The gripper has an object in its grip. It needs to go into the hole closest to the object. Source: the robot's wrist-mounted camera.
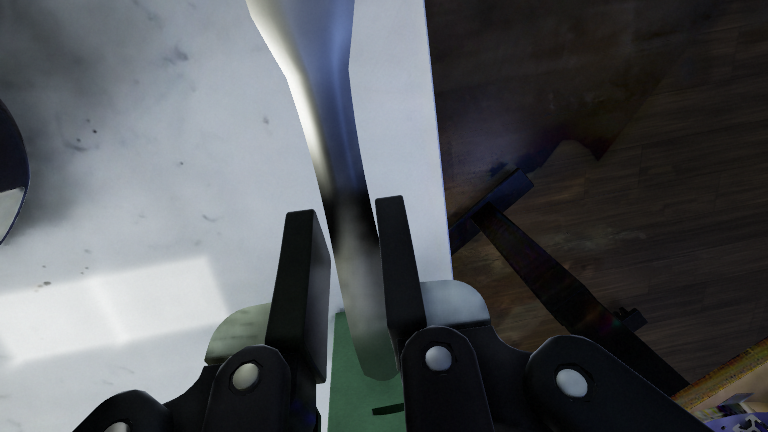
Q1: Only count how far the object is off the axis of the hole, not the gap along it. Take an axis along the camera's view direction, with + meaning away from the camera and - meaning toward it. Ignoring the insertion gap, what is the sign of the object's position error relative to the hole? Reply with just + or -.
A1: -
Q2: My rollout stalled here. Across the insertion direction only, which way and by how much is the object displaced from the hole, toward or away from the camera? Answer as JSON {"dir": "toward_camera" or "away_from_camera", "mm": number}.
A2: {"dir": "toward_camera", "mm": 1.1}
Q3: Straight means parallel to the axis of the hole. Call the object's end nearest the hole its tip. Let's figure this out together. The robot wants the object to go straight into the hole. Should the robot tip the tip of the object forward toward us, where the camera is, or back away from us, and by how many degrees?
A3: Forward toward us, 15 degrees.
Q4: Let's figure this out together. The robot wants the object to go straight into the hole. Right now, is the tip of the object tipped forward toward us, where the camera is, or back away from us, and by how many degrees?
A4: Back away from us, 15 degrees.
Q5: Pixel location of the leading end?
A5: x=385, y=377
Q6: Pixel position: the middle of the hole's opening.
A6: x=392, y=409
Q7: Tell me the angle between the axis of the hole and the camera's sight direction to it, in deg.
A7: 40 degrees
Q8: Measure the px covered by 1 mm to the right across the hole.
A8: 2.3
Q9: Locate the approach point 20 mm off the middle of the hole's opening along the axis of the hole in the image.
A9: x=385, y=373
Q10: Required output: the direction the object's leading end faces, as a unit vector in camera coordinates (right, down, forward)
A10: [0.12, 0.79, 0.60]
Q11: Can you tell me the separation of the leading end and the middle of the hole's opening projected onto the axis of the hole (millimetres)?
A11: 19.2 mm
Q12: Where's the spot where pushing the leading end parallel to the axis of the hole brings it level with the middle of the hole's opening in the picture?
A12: x=392, y=411
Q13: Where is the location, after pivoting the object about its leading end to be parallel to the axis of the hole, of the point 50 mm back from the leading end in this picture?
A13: x=364, y=272
